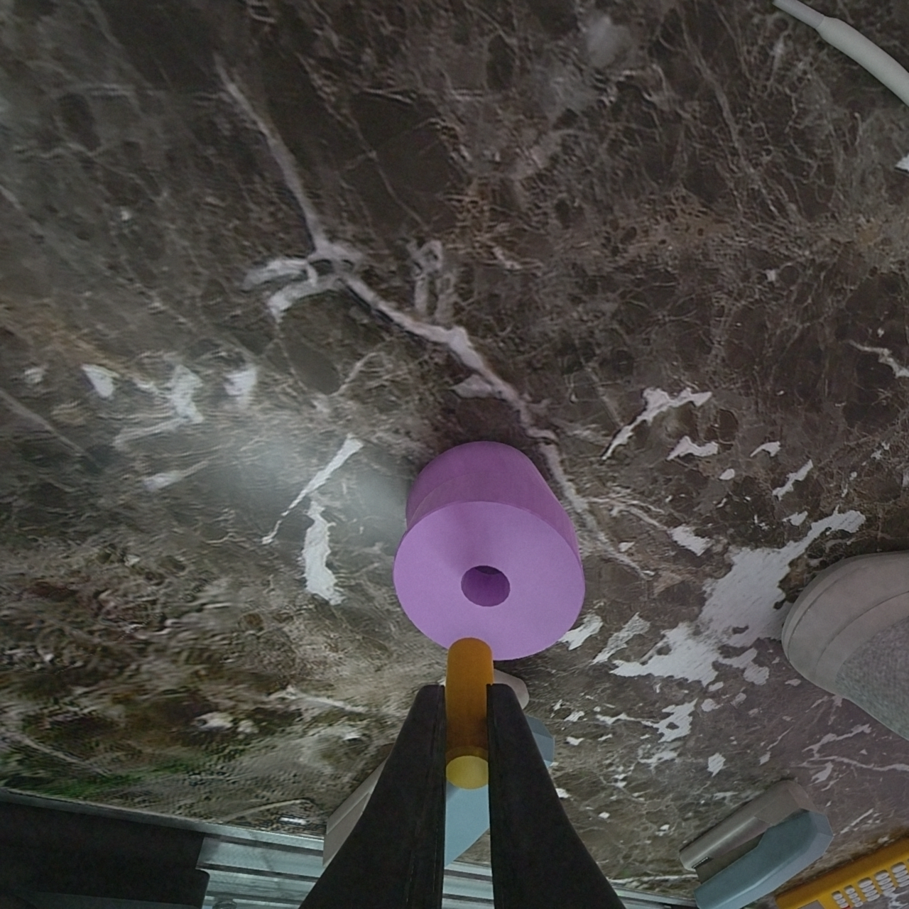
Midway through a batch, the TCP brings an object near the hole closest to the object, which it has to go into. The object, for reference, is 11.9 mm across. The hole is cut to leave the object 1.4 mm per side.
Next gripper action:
Tilt the object's rear end 7 degrees left, pivoting on its leading end. Shift the object 1.4 mm right and 7.9 mm to the near side. Then slide it straight in.
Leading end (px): (470,652)
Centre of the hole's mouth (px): (485,586)
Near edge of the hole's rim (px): (488,565)
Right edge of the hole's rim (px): (510,591)
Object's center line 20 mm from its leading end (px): (469,719)
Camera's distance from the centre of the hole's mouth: 13.8 cm
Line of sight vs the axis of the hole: 38 degrees
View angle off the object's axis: 44 degrees
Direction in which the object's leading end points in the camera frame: [0.04, -0.33, 0.94]
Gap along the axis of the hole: 18.2 mm
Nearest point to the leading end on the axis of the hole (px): (478,630)
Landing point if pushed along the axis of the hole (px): (477,606)
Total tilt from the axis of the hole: 7 degrees
